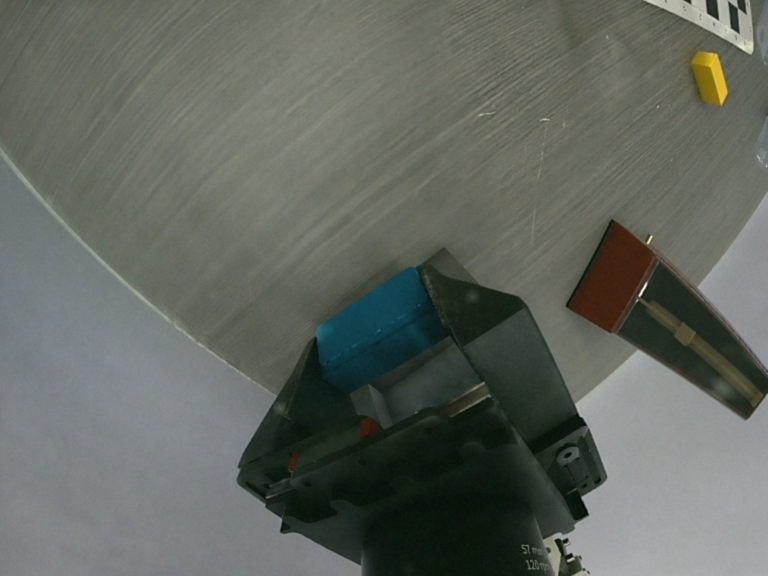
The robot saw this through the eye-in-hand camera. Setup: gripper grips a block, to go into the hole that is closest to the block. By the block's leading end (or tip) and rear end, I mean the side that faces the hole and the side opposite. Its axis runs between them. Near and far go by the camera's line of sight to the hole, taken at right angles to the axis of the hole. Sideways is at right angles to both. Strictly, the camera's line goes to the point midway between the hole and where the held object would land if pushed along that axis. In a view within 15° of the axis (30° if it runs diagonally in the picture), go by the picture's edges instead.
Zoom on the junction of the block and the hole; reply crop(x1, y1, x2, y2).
crop(310, 150, 600, 440)
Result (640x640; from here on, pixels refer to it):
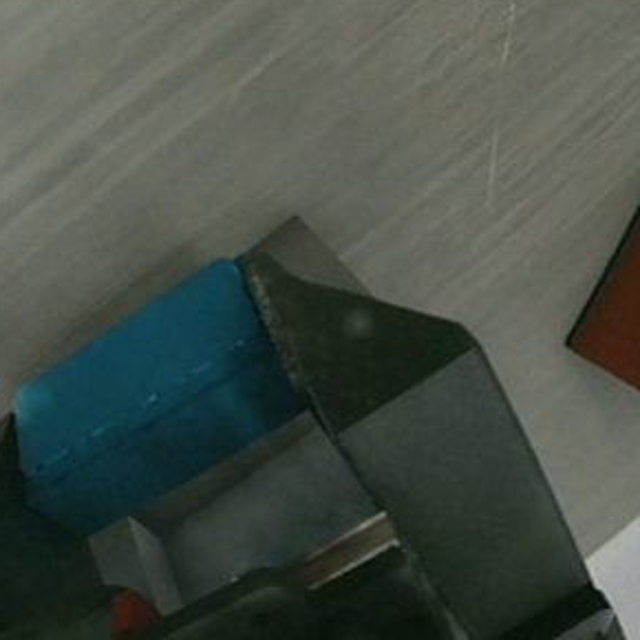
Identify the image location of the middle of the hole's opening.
(257,488)
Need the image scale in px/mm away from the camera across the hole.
3.2
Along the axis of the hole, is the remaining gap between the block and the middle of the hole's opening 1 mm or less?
no
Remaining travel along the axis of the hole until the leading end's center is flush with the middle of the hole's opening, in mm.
19.0 mm
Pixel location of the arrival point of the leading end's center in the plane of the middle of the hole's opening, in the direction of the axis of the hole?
(228,462)
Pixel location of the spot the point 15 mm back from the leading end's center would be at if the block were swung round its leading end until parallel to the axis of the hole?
(146,384)
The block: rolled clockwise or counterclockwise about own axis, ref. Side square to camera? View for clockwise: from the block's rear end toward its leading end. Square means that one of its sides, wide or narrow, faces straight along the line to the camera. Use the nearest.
clockwise
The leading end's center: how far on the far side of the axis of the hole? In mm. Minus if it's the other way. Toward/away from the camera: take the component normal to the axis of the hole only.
13.2
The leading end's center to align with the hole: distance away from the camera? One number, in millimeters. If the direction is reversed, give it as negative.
-13.2
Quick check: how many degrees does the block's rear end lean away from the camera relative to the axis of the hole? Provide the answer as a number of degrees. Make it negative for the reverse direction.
-4
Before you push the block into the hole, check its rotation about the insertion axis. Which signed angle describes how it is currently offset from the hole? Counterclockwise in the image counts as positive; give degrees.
-6°
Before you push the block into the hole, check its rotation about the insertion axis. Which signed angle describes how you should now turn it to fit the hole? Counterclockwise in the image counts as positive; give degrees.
+6°
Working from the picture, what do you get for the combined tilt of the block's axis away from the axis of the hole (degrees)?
4 degrees
